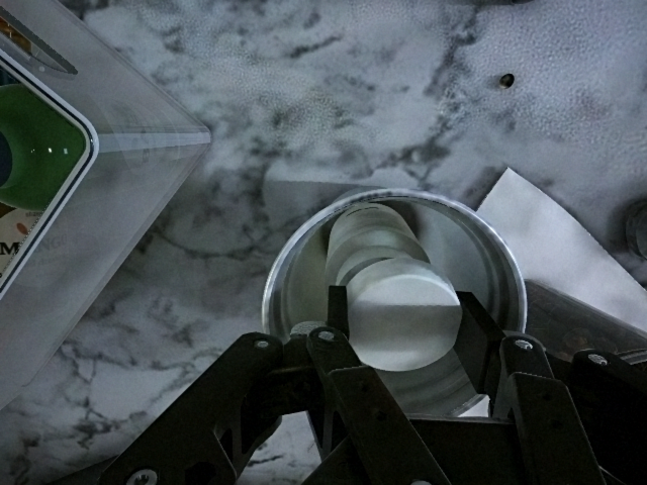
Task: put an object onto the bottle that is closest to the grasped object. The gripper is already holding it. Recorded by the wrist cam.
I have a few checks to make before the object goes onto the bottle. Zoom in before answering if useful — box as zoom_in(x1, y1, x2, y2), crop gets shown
zoom_in(290, 210, 500, 420)
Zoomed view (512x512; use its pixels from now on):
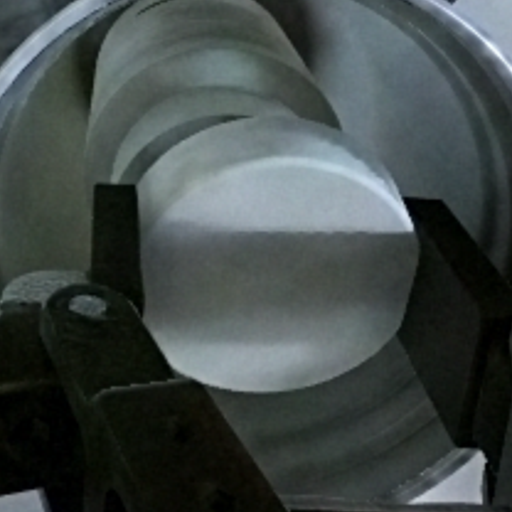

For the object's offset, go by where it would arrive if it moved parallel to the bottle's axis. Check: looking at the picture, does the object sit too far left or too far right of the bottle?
Too far right

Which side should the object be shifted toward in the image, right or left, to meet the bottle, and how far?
Left, 5.4 mm

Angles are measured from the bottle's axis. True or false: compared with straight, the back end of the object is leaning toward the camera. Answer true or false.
false

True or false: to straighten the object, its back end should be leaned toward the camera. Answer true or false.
true
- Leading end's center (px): (260, 235)
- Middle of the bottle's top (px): (225, 225)
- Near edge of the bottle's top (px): (197, 117)
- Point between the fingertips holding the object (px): (257, 239)
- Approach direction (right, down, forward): [0.05, -0.27, 0.96]
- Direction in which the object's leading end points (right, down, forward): [0.01, -0.46, 0.89]
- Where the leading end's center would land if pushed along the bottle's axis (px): (255, 221)
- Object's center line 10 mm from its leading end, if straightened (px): (268, 262)
